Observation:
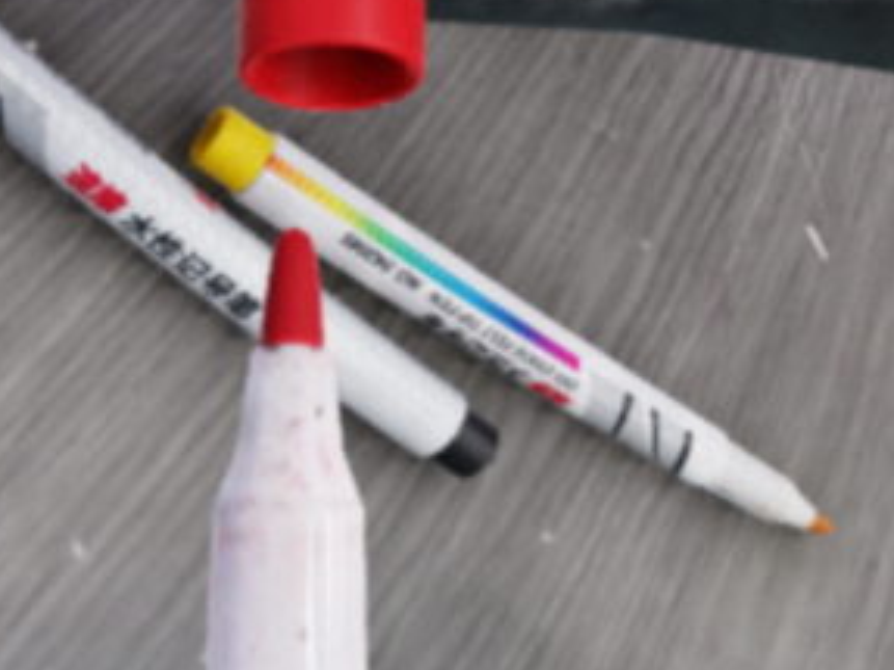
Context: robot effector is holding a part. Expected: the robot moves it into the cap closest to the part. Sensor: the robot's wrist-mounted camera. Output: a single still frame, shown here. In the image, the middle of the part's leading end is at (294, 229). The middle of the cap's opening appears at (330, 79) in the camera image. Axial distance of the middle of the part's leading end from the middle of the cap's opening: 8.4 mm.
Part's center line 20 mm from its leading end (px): (287, 584)
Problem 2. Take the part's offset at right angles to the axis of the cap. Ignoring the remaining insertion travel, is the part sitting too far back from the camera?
Yes.
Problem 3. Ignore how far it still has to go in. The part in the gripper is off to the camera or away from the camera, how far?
Away from the camera, 2.1 mm.
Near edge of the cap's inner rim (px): (332, 47)
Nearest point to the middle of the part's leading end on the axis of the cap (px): (328, 219)
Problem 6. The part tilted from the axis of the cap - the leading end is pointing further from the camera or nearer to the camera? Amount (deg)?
0 degrees
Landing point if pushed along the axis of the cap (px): (298, 92)
